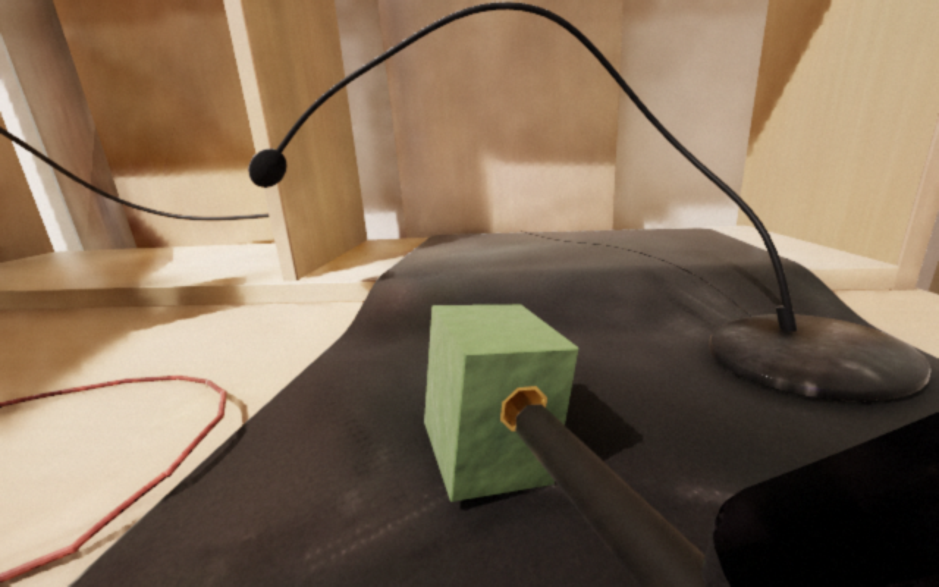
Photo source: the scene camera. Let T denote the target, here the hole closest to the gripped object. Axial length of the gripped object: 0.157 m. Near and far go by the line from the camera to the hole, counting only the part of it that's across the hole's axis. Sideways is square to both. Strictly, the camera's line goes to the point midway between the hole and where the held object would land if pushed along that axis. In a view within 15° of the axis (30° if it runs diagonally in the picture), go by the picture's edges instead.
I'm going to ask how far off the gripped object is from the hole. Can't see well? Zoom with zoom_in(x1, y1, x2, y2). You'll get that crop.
zoom_in(460, 330, 680, 550)
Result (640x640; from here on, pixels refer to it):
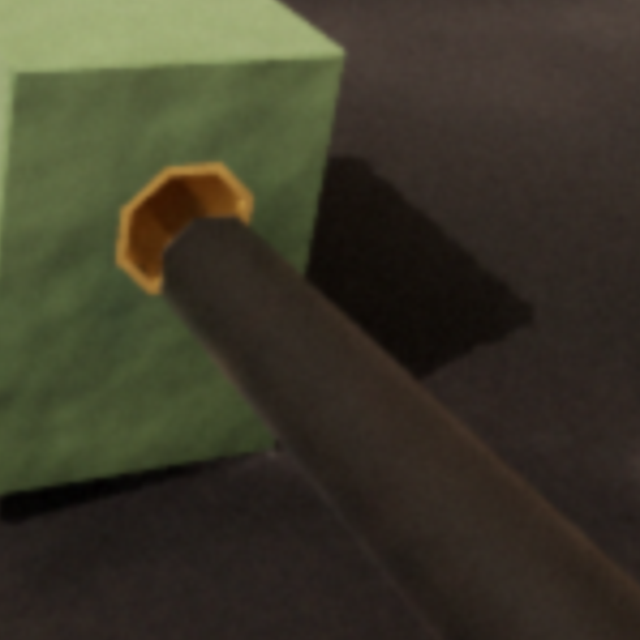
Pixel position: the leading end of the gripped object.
(207, 263)
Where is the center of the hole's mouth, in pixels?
(185, 229)
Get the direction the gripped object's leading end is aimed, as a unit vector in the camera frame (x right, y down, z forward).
[-0.27, -0.14, 0.95]
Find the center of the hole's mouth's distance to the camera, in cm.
15.5 cm
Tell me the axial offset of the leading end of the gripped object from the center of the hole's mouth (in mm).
3.4
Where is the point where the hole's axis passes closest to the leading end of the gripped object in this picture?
(196, 243)
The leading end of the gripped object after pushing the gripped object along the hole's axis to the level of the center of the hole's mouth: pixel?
(195, 247)
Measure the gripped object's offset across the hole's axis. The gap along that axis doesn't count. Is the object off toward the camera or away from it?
away
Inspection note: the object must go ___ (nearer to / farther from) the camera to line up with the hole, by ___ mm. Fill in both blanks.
Nearer to, 3.5 mm
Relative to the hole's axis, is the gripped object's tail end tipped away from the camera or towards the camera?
Towards
